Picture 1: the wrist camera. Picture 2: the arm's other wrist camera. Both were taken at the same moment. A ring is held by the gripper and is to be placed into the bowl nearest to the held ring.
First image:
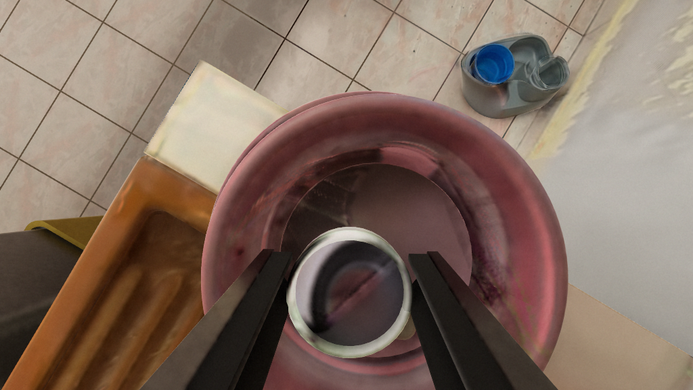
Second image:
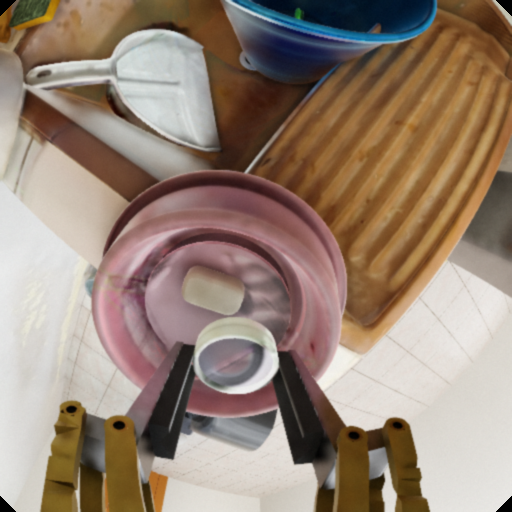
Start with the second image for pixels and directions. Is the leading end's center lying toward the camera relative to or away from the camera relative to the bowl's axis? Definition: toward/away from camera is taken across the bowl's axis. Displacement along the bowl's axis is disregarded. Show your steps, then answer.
The second image: leading end at (236,349), bowl at (209,347)
The first image: leading end at (349,281), bowl at (386,274)
Let g be the gap along the axis, d the offset away from the second image's camera, and s the offset to the right in the second image
s ≈ 16.5 mm
In the second image it looks -2.7 mm out along the axis: 0.66 g + 0.75 d - 0.06 s = -2.7
In the first image it looks -5.4 mm out along the axis: 0.32 g - 0.78 d - 0.54 s = -5.4
Solving: g = 1.7 mm, d = -3.8 mm
Answer: toward
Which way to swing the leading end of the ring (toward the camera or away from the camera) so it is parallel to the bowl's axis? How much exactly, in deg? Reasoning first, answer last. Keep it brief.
Leading end at (236,349)
10 mm back along its center line: (235,360)
If it were straight, that would be at (235,360)
The difference has a component of 0.3 px toward the camera
At about 1.24 px/mm, that's 0.3 / 1.24 = 0.2 mm
Its back end leans asin(0.2 / 10) = 1° that way, so its leading end points away from the camera
Answer: 1° toward
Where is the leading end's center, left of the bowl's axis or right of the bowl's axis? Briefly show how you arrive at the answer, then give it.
Leading end at (236,349), bowl at (209,347)
Gap along the axis ≈ 1.7 mm
Pushed straight in, it lands at (236,347)
Its miss has a component of 26.9 px right
Scale that way ≈ 1.64 px/mm
Offset = 26.9 / 1.64 = 16.4 mm
Answer: right
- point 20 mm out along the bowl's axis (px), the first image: (395,290)
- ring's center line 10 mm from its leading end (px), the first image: (349,290)
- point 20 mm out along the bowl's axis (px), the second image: (204,370)
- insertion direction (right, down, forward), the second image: [-0.02, -0.32, 0.95]
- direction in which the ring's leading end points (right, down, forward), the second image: [-0.05, -0.30, 0.95]
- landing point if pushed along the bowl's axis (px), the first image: (349,280)
